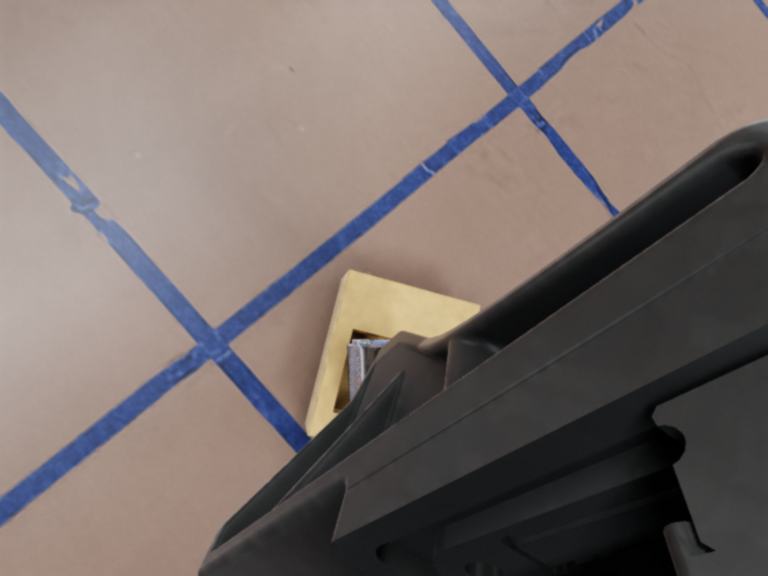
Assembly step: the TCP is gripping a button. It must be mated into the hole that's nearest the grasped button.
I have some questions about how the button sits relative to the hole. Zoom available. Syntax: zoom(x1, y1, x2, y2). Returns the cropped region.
zoom(230, 250, 440, 460)
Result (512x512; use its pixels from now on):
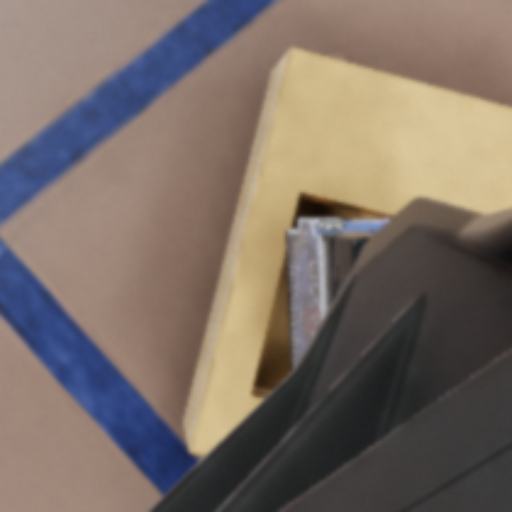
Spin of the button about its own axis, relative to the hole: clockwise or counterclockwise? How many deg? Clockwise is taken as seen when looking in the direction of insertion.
counterclockwise, 16°
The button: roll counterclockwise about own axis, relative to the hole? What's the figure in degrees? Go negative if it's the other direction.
16
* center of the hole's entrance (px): [354, 310]
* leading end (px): [361, 309]
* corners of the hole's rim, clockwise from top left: [299, 192], [451, 229], [409, 428], [250, 395]
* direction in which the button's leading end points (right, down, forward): [-0.34, 0.10, 0.94]
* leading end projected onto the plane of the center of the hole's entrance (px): [355, 307]
